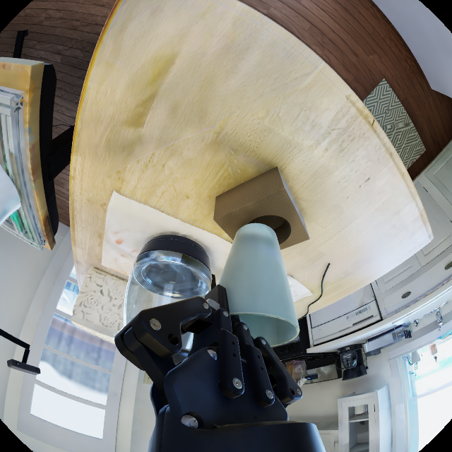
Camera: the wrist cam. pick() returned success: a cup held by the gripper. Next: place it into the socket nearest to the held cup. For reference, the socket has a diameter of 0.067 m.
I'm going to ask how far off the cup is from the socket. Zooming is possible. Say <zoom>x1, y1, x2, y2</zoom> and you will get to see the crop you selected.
<zoom>140, 200, 370, 430</zoom>
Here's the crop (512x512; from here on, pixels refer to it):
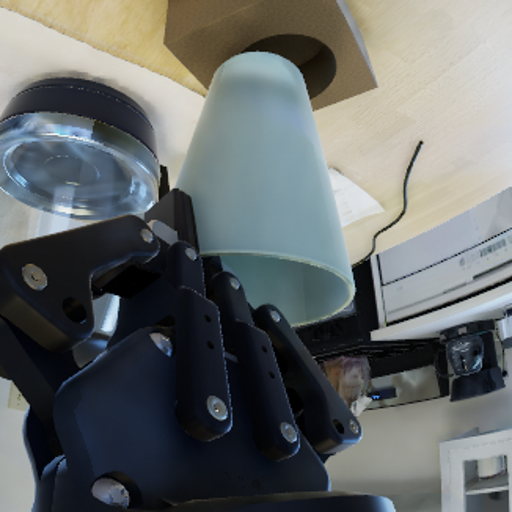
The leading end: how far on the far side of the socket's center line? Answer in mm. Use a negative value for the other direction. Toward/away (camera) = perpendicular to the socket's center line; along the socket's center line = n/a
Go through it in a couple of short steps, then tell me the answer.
Leading end at (258,87), socket at (284,73)
Gap along the axis ≈ 18.4 mm
Pushed straight in, it lands at (256,64)
Its miss has a component of 12.2 px towards the camera
Scale that way ≈ 1.1 px/mm
Offset = 12.2 / 1.1 = 11.1 mm
Final answer: -11.1
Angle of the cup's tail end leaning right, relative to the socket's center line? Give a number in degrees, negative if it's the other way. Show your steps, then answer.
Leading end at (258,87)
50 mm back along its center line: (255,154)
If it were straight, that would be at (263,161)
The difference has a component of 7.0 px left
At about 1.96 px/mm, that's 7.0 / 1.96 = 3.6 mm
Its tail end leans asin(3.6 / 50) = 4° that way, so its leading end points right
Final answer: -4
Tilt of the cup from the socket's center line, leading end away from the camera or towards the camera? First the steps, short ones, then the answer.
If it were straight, the cup would be seen about 50° from end-on
It's seen about 43° from end-on
Its tail end leans 50 - 43 = 7° towards the camera, so its leading end points away from the camera
Final answer: Away
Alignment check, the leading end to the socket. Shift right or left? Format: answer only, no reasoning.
Right
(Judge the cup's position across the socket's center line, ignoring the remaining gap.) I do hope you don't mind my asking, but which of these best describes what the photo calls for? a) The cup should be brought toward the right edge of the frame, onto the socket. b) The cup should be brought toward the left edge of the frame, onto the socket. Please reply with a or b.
a
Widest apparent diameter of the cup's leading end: 93 px
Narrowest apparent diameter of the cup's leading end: 68 px
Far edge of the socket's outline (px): (286,106)
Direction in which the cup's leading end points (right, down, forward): [0.13, -0.63, 0.77]
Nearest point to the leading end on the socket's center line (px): (287,96)
